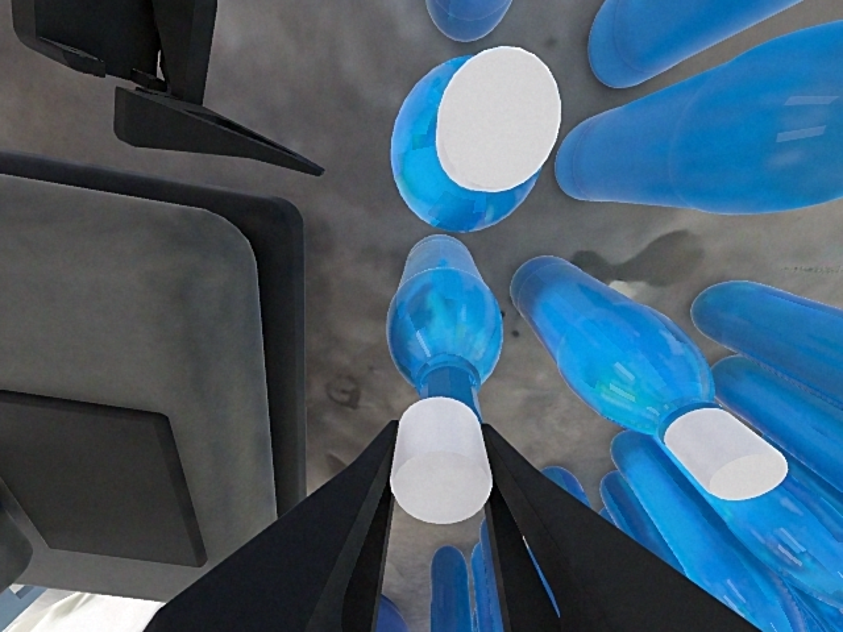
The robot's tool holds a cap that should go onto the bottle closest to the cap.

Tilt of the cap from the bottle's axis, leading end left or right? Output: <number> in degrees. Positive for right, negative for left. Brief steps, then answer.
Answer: Leading end at [439, 432]
20 mm back along its center line: [440, 477]
If it were straight, that would be at [440, 482]
The difference has a component of 0.5 px right
At about 3.24 px/mm, that's 0.5 / 3.24 = 0.2 mm
Its rear end leans asin(0.2 / 20) = 1° that way, so its leading end points left
Answer: -1

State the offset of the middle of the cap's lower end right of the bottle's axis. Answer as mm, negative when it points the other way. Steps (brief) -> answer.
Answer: Leading end at [439, 432], bottle at [450, 422]
Gap along the axis ≈ 7.7 mm
Pushed straight on, it lands at [438, 416]
Its miss has a component of 11.8 px left
Scale that way ≈ 2.5 px/mm
Offset = 11.8 / 2.5 = 4.7 mm
Answer: -4.7

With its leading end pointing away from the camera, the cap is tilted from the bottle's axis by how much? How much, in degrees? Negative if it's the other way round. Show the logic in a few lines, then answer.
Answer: Leading end at [439, 432]
20 mm back along its center line: [440, 477]
If it were straight, that would be at [440, 482]
The difference has a component of 4.7 px towards the camera
At about 2.18 px/mm, that's 4.7 / 2.18 = 2.2 mm
Its rear end leans asin(2.2 / 20) = 6° that way, so its leading end points away from the camera
Answer: 6

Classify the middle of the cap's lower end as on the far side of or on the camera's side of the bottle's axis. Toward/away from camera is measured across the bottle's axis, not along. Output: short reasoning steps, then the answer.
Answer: Leading end at [439, 432], bottle at [450, 422]
Gap along the axis ≈ 7.7 mm
Pushed straight on, it lands at [438, 416]
Its miss has a component of 6.0 px towards the camera
Scale that way ≈ 1.9 px/mm
Offset = 6.0 / 1.9 = 3.2 mm
Answer: camera's side

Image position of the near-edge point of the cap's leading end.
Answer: [437, 396]

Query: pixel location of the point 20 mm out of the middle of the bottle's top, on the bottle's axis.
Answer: [454, 467]

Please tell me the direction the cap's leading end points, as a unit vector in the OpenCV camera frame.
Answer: [0.04, -0.32, 0.95]

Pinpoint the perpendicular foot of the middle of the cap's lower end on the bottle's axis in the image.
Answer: [452, 438]
